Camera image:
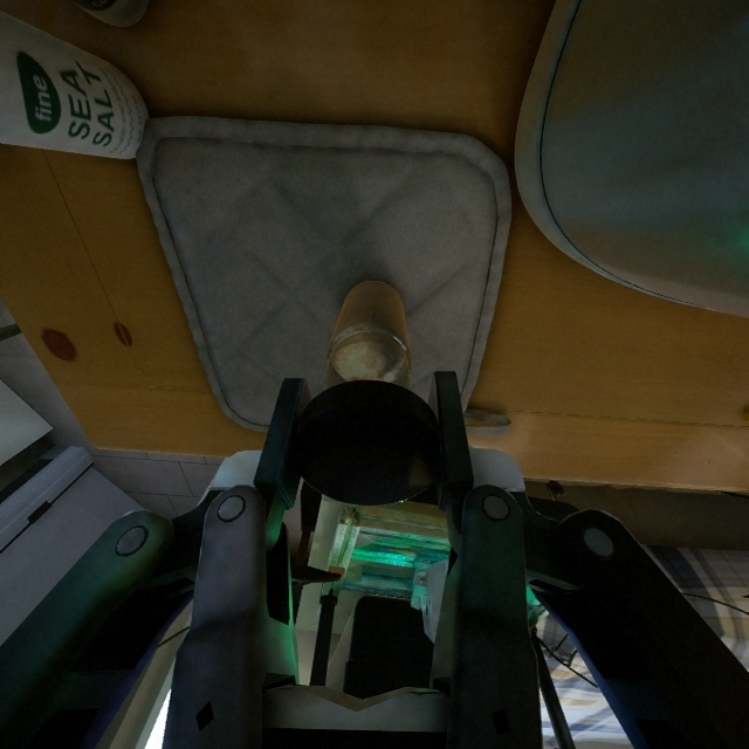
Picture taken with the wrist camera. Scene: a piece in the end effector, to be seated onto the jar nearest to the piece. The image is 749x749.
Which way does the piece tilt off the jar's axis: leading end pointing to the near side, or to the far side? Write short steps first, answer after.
If it were straight, the piece would be seen about 43° from end-on
It's seen about 46° from end-on
Its tail end leans 46 - 43 = 3° to the far side, so its leading end points to the near side
Final answer: Near side
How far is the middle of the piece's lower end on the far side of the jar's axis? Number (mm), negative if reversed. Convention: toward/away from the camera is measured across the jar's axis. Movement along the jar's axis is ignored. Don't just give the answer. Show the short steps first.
Leading end at (368, 435), jar at (367, 380)
Gap along the axis ≈ 35.2 mm
Pushed straight on, it lands at (373, 376)
Its miss has a component of 4.6 px to the near side
Scale that way ≈ 2.02 px/mm
Offset = 4.6 / 2.02 = 2.3 mm
Final answer: -2.3
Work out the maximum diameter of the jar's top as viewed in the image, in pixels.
85
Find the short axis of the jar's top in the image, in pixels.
71
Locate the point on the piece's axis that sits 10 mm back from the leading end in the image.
(367, 460)
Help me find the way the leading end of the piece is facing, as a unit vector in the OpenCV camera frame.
[0.02, -0.56, 0.83]
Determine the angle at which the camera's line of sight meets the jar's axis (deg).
33
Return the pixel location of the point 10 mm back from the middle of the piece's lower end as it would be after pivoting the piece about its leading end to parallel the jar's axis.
(367, 459)
